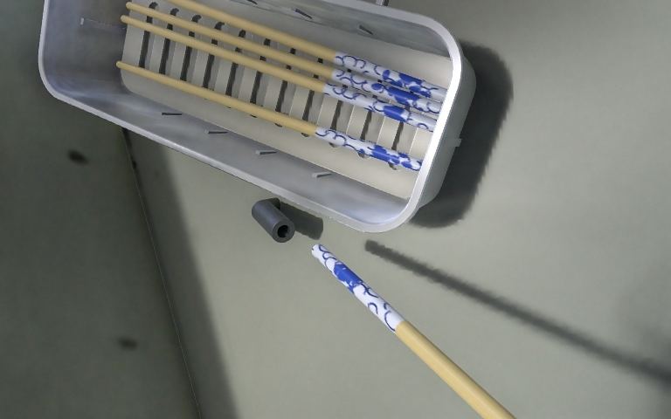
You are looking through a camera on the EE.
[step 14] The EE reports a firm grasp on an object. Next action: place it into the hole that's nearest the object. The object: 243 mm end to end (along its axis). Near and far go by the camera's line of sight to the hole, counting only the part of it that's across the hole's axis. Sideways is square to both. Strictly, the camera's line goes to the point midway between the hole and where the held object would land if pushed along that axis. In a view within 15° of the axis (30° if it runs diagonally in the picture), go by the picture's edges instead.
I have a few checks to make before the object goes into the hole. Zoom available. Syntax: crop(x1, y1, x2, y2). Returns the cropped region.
crop(250, 200, 360, 310)
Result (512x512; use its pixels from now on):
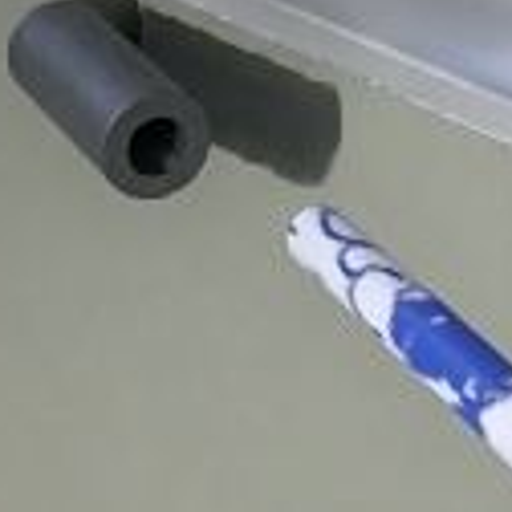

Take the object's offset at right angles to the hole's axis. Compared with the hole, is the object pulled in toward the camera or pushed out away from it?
Pushed out

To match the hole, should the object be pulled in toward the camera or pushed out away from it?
Pulled in

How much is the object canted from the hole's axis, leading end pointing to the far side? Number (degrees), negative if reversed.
0
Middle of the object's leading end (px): (313, 230)
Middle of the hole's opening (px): (157, 146)
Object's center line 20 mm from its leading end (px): (399, 310)
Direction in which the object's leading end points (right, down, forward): [-0.47, -0.34, 0.81]
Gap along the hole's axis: 32 mm
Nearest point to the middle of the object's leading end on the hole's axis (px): (270, 258)
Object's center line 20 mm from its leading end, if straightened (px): (398, 309)
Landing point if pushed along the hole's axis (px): (196, 122)
